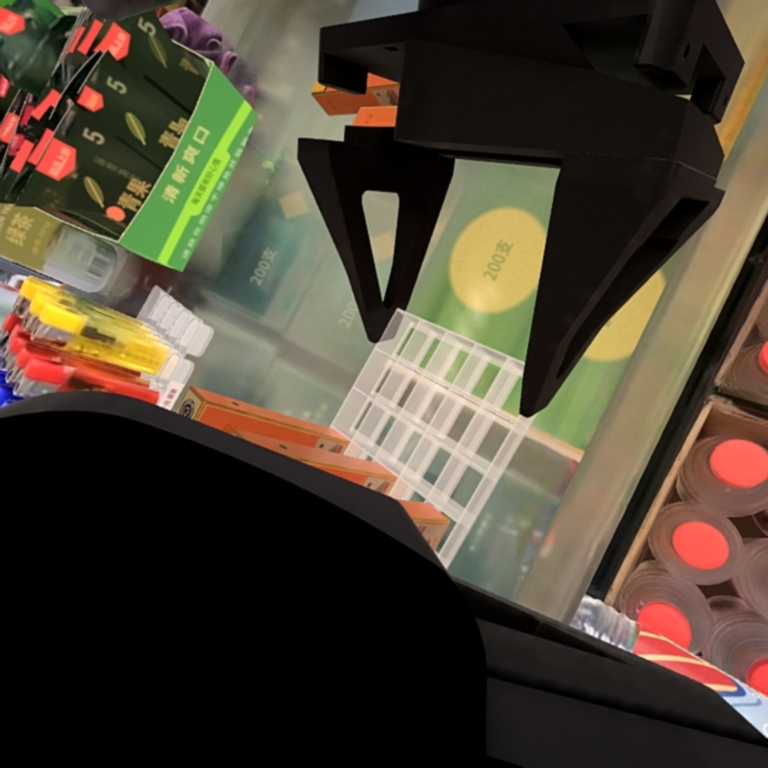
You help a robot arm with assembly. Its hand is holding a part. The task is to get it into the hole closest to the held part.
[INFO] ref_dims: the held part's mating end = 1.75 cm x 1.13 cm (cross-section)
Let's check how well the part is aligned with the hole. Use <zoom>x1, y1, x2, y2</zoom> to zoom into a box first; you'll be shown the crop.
<zoom>380, 470, 500, 590</zoom>
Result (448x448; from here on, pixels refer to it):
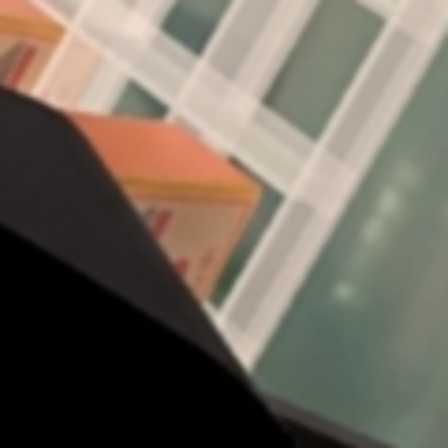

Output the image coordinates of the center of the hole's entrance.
[180, 239]

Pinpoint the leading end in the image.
[178, 236]

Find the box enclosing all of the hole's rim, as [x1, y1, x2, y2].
[80, 113, 285, 372]

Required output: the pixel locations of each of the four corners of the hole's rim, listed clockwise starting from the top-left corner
[176, 113], [285, 196], [183, 372], [80, 280]

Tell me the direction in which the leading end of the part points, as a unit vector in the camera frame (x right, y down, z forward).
[0.61, 0.27, 0.74]

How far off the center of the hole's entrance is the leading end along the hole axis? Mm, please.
1 mm

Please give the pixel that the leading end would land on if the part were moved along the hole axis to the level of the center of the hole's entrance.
[183, 236]

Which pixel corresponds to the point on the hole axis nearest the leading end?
[175, 239]

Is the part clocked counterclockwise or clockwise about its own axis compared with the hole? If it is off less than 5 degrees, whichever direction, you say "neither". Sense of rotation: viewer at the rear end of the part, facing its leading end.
neither

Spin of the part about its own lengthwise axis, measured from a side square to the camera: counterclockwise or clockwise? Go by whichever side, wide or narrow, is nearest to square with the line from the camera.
clockwise
